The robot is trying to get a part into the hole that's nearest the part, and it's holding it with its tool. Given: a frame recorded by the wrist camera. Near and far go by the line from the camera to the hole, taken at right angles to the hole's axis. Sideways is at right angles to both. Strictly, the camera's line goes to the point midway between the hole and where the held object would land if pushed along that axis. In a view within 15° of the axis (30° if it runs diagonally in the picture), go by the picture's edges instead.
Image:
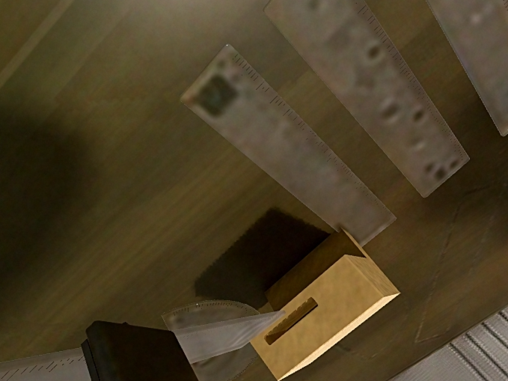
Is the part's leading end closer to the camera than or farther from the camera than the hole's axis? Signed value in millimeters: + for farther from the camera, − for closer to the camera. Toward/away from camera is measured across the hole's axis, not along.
+7.6
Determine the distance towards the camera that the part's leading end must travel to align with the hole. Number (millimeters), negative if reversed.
+7.6
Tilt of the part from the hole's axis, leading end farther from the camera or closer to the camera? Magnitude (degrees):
1° closer
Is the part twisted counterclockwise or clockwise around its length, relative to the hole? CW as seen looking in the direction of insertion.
clockwise
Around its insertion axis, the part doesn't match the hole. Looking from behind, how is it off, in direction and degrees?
Clockwise by 3°
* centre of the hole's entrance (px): (290, 321)
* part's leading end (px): (262, 329)
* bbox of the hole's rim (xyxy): [262, 296, 318, 346]
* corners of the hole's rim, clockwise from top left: (262, 337), (311, 296), (318, 305), (269, 346)
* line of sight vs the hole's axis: 20°
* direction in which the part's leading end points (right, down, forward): [0.57, 0.13, 0.81]
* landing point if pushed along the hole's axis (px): (274, 326)
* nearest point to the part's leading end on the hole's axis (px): (278, 324)
